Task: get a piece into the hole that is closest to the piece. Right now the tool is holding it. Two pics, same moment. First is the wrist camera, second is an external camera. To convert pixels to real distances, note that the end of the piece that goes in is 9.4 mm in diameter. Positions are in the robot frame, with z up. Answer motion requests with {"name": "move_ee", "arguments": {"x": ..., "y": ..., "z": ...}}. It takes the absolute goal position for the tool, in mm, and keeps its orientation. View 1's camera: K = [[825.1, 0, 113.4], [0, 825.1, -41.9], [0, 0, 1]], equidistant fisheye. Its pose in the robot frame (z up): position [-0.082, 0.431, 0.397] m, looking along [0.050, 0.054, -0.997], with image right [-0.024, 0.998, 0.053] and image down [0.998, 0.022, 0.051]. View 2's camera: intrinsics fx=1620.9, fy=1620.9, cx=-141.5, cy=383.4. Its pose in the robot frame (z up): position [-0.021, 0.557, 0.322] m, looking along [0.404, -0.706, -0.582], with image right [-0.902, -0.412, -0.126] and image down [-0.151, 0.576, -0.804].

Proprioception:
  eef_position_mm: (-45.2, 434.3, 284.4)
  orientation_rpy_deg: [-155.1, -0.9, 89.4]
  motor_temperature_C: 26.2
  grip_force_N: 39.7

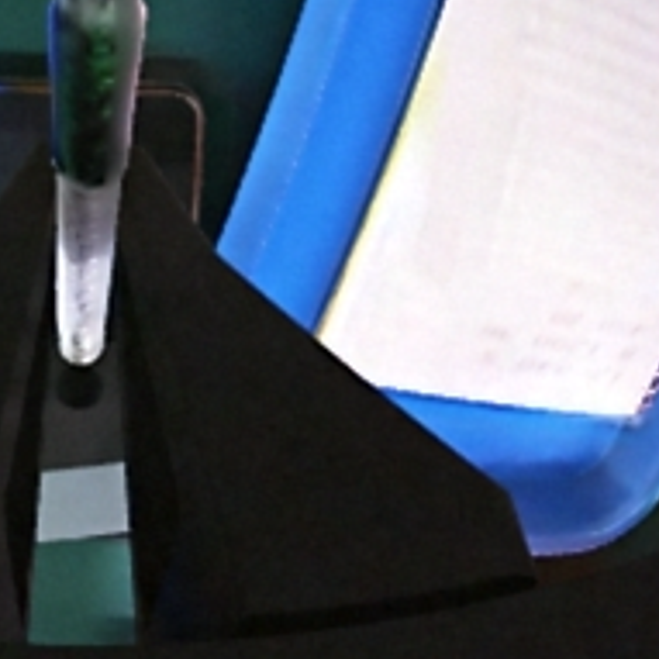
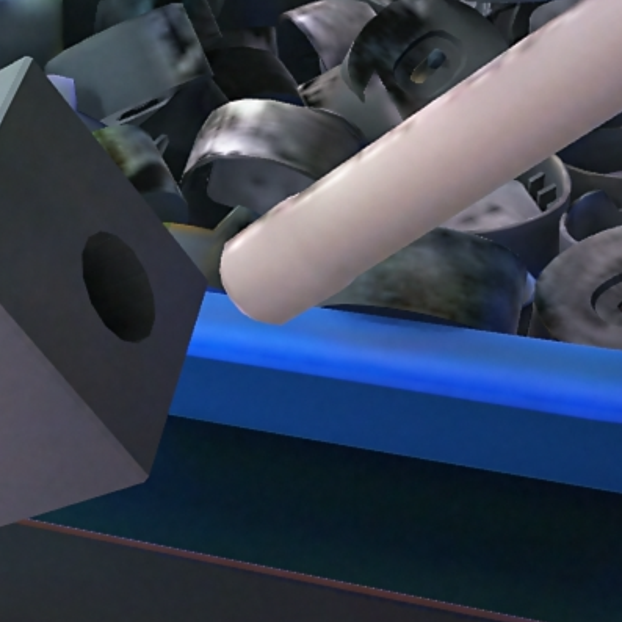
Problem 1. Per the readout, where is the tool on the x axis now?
-45.2

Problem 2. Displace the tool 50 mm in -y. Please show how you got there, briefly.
Now at (-45.2, 434.3, 284.4)
Move by (0.0, -50.0, 0.0)
x: -45.2 + 0.0 = -45.2
y: 434.3 - 50.0 = 384.3
z: 284.4 + 0.0 = 284.4
=> {"name": "move_ee", "arguments": {"x": -45.2, "y": 384.3, "z": 284.4}}

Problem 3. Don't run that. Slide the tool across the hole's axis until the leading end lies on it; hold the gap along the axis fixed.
{"name": "move_ee", "arguments": {"x": -42.7, "y": 434.1, "z": 288.5}}
